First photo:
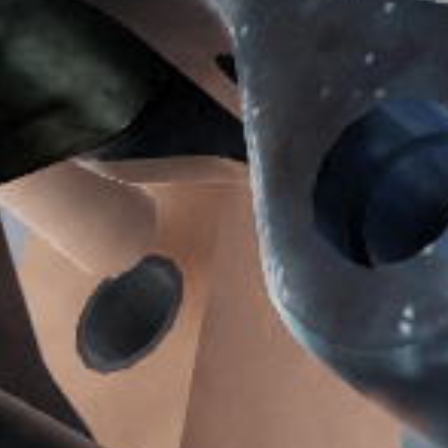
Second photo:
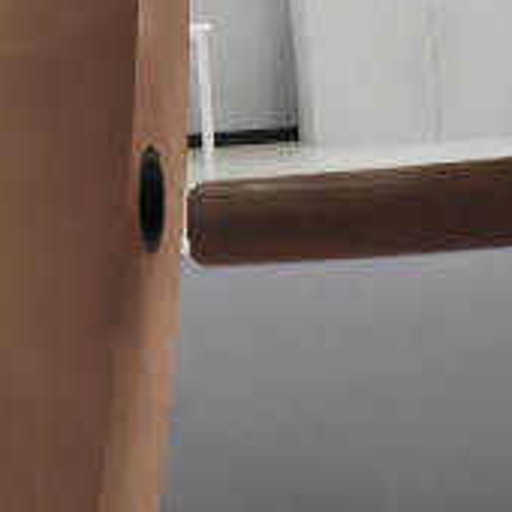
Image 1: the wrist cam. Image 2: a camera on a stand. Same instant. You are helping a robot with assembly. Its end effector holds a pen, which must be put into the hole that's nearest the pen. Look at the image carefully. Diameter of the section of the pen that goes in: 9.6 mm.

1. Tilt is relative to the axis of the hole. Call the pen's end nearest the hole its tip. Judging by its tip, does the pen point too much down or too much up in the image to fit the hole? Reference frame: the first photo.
up

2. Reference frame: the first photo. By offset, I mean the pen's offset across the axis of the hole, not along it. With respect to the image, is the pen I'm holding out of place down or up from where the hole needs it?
up
